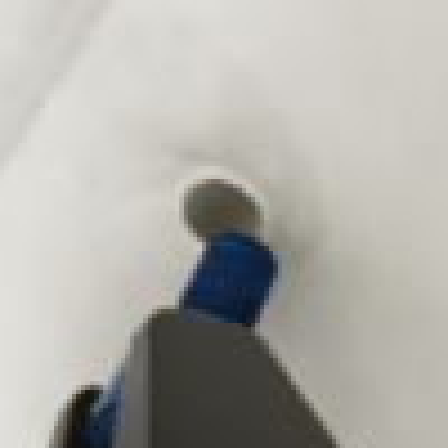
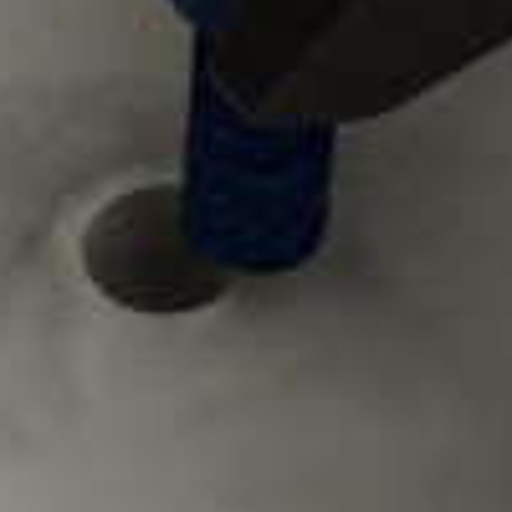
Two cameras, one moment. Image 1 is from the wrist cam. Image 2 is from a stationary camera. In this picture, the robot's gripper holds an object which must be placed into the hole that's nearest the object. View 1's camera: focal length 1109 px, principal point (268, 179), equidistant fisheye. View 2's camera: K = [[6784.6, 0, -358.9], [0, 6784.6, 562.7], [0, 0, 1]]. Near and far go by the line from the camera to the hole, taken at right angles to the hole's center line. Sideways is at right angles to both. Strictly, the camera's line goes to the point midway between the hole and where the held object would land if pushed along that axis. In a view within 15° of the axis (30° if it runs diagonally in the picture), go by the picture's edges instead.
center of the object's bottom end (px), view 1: (240, 261)
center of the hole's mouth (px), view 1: (222, 217)
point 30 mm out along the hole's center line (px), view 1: (94, 406)
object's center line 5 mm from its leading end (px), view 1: (227, 291)
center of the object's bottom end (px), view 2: (252, 224)
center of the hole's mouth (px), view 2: (164, 248)
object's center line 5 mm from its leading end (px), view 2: (257, 163)
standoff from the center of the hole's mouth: 1.4 mm
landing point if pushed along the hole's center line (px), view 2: (252, 240)
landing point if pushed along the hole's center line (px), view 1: (245, 254)
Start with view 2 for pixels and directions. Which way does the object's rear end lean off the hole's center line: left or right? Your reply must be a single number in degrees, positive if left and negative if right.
-3
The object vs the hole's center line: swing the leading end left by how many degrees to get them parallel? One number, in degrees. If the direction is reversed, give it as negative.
-3
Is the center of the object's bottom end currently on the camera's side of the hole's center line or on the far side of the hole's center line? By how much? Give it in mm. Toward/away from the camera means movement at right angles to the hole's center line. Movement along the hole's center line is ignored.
far side, 0.4 mm
